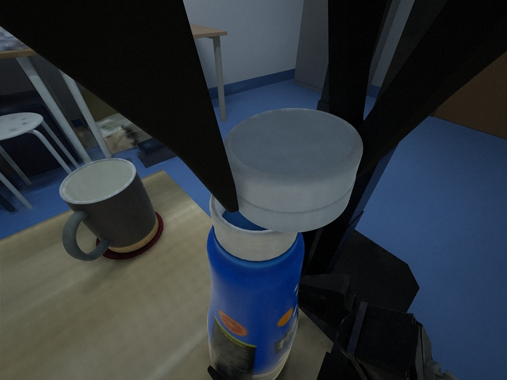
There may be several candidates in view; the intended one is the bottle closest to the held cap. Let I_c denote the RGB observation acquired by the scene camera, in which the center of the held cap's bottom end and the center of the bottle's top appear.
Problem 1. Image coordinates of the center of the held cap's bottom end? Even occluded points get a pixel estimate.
(288, 185)
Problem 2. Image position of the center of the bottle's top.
(256, 197)
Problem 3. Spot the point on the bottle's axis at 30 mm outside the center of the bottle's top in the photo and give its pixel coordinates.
(259, 121)
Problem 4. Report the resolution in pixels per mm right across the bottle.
2.7
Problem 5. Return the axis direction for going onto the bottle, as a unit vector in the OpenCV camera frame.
[-0.01, 0.73, 0.68]
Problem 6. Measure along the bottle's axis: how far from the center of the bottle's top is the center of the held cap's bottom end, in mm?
5.3 mm
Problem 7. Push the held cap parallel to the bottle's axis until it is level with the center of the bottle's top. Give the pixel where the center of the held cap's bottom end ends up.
(286, 196)
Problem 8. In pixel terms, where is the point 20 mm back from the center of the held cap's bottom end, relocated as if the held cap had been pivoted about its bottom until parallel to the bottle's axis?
(296, 135)
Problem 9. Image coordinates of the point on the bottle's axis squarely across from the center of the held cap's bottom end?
(257, 186)
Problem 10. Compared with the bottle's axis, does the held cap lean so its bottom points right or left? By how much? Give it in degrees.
right, 6°
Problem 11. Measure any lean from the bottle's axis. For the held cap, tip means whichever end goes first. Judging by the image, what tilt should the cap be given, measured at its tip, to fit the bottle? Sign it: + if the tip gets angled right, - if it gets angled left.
-6°
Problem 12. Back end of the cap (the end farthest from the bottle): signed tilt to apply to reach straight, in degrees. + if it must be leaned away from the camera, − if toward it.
2°
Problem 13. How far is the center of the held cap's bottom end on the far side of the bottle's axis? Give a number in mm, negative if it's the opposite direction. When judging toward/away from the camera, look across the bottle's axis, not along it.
2.3
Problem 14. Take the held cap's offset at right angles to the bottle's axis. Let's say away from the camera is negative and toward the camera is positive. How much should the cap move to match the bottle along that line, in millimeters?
+2.3 mm
